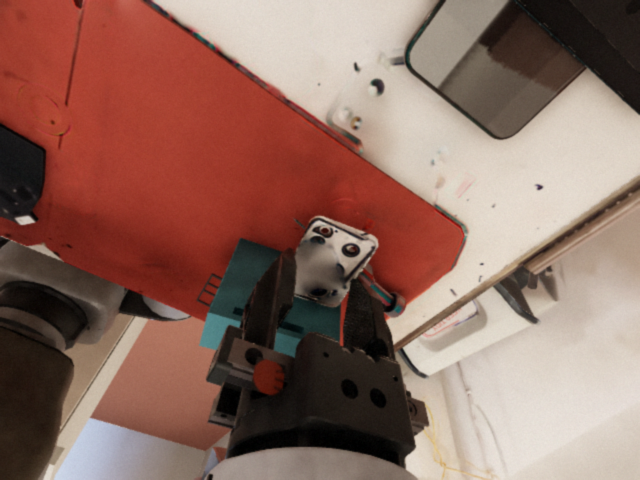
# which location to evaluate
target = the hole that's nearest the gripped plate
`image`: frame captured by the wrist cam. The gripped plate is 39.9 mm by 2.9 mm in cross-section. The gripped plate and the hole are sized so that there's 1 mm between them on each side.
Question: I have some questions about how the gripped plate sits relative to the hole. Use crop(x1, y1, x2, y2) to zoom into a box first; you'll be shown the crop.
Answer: crop(190, 180, 410, 400)
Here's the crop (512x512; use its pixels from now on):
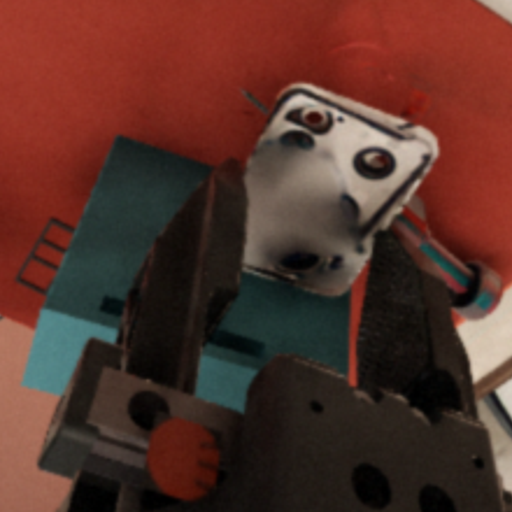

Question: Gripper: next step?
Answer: Shift the gripped plate 14 mm left and 27 mm closer to the camera. Then push it straight in.

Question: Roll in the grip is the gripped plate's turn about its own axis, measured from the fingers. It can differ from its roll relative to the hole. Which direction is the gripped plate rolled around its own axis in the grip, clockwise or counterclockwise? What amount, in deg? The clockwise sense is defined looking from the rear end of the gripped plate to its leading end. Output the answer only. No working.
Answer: 0 deg
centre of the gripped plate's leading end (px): [273, 276]
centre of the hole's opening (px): [184, 327]
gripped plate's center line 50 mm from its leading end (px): [347, 149]
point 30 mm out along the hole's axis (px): [220, 250]
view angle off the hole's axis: 37 deg
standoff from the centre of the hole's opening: 2 mm
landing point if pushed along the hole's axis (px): [271, 280]
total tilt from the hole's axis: 2 deg
